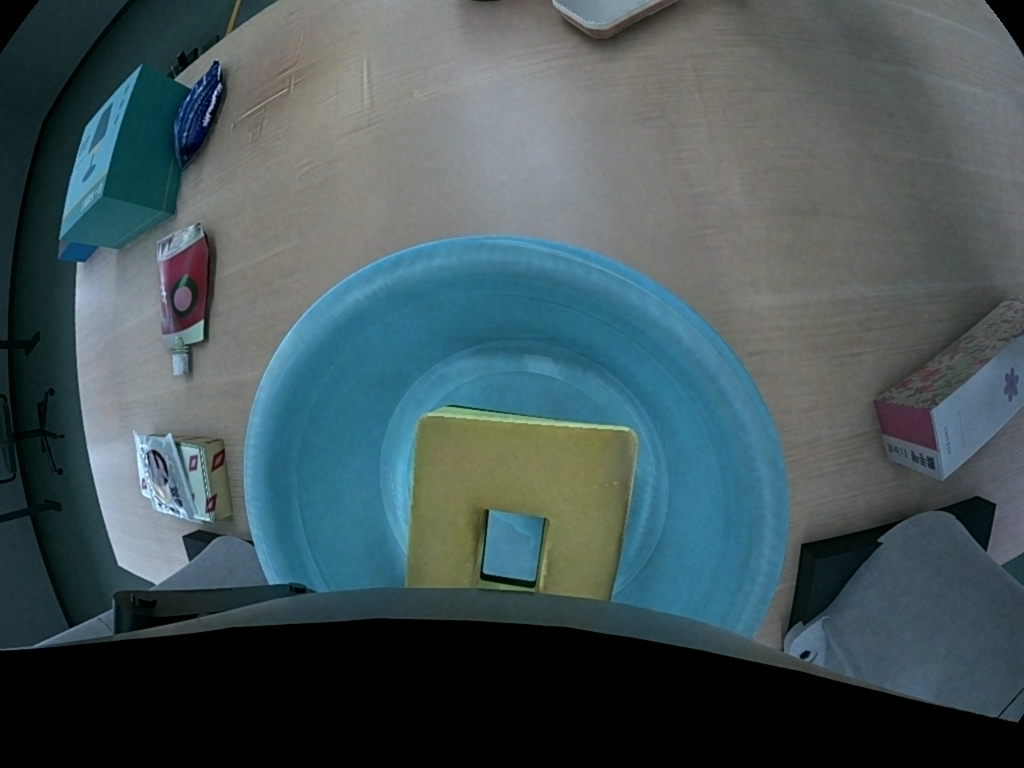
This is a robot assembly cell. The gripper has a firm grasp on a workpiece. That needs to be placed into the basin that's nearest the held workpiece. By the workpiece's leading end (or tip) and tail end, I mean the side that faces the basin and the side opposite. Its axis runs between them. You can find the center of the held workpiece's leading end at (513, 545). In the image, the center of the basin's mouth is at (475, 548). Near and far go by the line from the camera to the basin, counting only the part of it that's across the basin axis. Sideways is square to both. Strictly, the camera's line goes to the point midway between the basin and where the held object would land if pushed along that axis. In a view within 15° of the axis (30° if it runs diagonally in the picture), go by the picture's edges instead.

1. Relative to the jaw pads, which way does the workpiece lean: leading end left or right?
Right
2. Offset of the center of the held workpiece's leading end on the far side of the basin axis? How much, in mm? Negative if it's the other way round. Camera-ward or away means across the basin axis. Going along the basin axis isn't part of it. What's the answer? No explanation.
-16.5
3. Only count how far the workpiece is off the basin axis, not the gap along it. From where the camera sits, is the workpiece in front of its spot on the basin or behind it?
in front
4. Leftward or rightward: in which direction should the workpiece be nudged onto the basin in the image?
Leftward
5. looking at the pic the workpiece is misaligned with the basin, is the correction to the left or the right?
to the left
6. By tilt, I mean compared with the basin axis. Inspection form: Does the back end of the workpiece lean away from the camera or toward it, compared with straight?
The back end leans 8° toward the camera.
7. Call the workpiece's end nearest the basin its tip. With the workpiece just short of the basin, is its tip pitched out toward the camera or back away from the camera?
Back away from the camera
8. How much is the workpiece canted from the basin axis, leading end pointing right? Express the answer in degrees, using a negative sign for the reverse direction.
-5
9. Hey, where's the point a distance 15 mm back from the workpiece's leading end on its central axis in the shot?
(510, 561)
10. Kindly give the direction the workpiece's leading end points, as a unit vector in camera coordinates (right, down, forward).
[0.08, 0.01, 1.00]
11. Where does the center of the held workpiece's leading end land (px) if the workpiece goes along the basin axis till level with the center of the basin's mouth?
(519, 534)
